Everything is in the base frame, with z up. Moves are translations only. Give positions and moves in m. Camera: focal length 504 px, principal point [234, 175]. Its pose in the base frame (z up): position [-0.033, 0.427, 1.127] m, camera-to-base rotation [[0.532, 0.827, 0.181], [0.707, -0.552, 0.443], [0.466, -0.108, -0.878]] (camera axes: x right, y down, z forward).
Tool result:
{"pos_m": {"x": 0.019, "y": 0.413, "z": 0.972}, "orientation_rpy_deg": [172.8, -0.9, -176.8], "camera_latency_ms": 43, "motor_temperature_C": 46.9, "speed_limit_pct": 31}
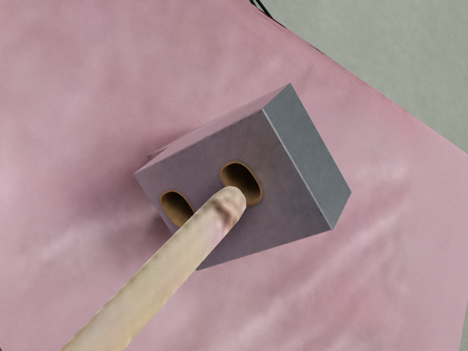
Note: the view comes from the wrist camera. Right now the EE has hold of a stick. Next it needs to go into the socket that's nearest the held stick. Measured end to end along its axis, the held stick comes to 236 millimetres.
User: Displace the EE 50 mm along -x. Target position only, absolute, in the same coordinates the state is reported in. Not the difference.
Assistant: {"x": -0.031, "y": 0.413, "z": 0.972}
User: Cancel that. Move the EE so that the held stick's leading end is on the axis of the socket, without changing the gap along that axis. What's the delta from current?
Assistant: {"x": -0.003, "y": 0.001, "z": 0.002}
